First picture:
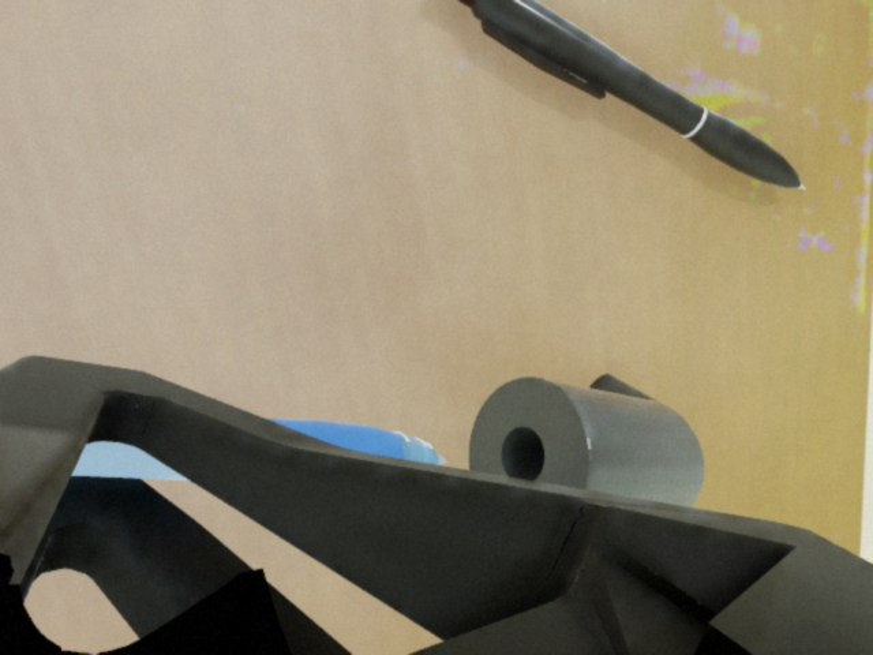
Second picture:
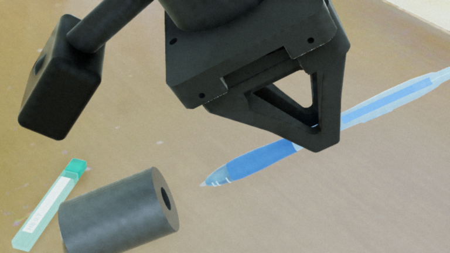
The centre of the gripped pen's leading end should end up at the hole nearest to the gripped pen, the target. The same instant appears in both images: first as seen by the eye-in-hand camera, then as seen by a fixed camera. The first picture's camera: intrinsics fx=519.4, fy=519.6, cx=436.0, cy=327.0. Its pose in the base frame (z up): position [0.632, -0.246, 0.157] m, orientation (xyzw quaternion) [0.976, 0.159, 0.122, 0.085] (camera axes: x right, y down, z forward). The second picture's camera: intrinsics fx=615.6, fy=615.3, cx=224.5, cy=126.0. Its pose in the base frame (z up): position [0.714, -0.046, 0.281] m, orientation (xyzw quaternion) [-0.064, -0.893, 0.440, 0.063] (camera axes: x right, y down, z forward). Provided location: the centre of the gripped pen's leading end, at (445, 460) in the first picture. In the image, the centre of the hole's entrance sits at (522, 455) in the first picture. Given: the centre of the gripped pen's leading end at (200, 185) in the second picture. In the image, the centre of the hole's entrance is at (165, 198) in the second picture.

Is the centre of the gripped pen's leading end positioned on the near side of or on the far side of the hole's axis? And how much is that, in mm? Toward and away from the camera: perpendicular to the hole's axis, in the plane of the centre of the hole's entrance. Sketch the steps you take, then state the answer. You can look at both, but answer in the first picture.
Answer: The first picture: leading end at (445, 460), hole at (522, 455)
The second picture: leading end at (200, 185), hole at (165, 198)
Let g be the gap along the axis, d the offset away from the first picture's camera, and s the offset downward in the first picture
s ≈ 2.0 mm
In the first picture it looks 16.8 mm out along the axis: 0.65 g + 0.76 d - 0.01 s = 16.8
In the second picture it looks 19.5 mm out along the axis: 0.98 g + 0.2 d + 0.07 s = 19.5
Solving: g = 18.5 mm, d = 6.3 mm
Final answer: far side, 6.3 mm
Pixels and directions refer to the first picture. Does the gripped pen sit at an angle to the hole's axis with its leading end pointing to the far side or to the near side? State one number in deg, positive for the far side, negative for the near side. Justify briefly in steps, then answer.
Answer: Leading end at (445, 460)
10 mm back along its center line: (415, 459)
If it were straight, that would be at (409, 459)
The difference has a component of 5.3 px to the near side
At about 2.93 px/mm, that's 5.3 / 2.93 = 1.8 mm
Its back end leans asin(1.8 / 10) = 10° that way, so its leading end points to the far side
Final answer: 10
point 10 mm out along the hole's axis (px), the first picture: (492, 453)
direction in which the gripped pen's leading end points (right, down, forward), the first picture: [0.63, 0.22, 0.74]
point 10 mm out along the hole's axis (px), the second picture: (183, 191)
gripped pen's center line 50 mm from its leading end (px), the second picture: (283, 148)
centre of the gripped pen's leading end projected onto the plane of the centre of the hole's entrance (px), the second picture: (168, 198)
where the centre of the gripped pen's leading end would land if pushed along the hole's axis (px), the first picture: (502, 462)
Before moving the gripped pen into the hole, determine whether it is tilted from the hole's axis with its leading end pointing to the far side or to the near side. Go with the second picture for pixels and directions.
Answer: far side
